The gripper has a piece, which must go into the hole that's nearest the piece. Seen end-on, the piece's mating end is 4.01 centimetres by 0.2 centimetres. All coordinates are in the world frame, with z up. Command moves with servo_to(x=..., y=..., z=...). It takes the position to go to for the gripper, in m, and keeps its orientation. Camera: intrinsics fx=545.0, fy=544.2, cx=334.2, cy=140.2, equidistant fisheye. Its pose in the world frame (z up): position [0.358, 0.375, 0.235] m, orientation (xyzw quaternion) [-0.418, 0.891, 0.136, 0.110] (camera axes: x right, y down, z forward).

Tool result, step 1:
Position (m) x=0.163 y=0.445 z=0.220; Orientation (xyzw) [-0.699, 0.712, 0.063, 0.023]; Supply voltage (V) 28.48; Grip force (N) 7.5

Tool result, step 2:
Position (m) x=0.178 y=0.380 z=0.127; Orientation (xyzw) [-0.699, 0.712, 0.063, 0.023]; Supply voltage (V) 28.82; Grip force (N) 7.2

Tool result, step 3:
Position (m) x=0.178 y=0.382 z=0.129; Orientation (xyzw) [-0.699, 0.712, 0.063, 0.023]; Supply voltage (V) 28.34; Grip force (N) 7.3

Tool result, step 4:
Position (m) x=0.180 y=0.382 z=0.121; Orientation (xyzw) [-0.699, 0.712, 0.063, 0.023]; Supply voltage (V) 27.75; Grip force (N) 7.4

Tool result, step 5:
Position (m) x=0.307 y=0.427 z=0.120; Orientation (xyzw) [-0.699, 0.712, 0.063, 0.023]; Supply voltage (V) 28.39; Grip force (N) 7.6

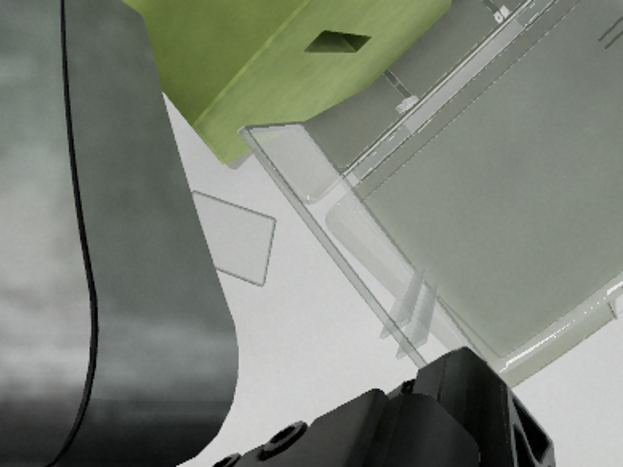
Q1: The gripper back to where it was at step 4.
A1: servo_to(x=0.180, y=0.382, z=0.121)
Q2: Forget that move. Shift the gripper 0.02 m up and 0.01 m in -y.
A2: servo_to(x=0.307, y=0.417, z=0.140)
